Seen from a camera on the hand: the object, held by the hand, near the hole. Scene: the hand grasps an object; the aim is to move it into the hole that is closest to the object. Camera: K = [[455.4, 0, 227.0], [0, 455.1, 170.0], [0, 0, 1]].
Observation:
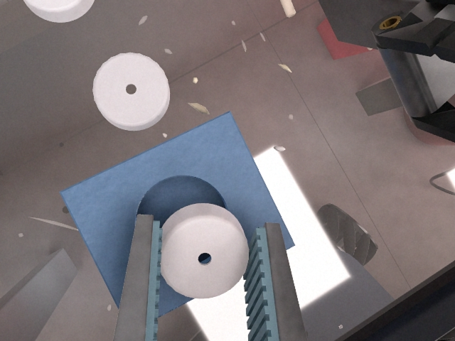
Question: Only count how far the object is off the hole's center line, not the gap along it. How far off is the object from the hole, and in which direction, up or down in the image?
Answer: 6.8 mm down
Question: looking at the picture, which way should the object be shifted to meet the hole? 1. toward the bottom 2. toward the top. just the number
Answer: 2
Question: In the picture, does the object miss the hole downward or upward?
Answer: It misses downward in the picture.
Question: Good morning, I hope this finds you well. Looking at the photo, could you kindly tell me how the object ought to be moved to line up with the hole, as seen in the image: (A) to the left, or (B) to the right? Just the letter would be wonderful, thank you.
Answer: A
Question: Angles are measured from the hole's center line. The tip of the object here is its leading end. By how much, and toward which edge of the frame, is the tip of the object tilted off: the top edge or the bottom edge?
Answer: 14° toward the top edge
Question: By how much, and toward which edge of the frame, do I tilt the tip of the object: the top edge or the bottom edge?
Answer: 14° toward the bottom edge
